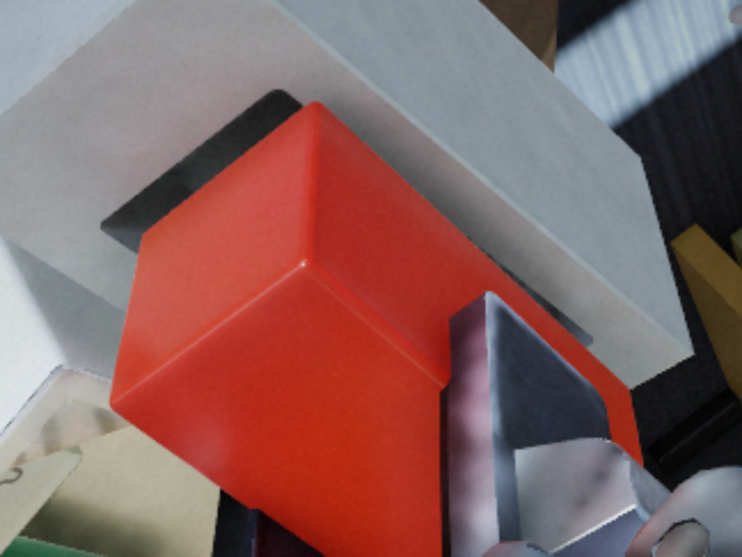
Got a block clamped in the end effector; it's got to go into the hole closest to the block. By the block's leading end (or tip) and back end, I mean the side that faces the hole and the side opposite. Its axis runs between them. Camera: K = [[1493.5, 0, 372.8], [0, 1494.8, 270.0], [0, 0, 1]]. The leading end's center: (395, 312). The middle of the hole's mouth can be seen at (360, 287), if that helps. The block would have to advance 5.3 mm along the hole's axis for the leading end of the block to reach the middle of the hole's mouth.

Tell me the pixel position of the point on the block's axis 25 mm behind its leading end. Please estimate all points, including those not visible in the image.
(400, 457)
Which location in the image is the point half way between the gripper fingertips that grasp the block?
(410, 423)
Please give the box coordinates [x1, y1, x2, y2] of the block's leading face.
[137, 91, 632, 490]
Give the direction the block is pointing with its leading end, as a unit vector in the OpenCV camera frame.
[-0.01, -0.62, 0.78]
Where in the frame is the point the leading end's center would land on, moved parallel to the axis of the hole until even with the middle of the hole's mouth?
(392, 281)
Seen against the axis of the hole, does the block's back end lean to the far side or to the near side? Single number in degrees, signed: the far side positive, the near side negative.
-8
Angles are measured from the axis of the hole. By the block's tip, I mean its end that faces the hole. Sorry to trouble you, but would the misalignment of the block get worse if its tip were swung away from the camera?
Yes
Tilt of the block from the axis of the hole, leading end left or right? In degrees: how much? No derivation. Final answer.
Right, 3°
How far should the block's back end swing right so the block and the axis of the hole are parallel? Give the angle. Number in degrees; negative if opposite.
3
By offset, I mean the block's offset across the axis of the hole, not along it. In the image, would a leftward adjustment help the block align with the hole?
Yes
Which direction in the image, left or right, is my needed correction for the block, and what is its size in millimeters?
Left, 4.2 mm
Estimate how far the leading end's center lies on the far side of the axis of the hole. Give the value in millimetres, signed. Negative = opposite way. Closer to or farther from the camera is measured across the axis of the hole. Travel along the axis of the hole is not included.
-0.5
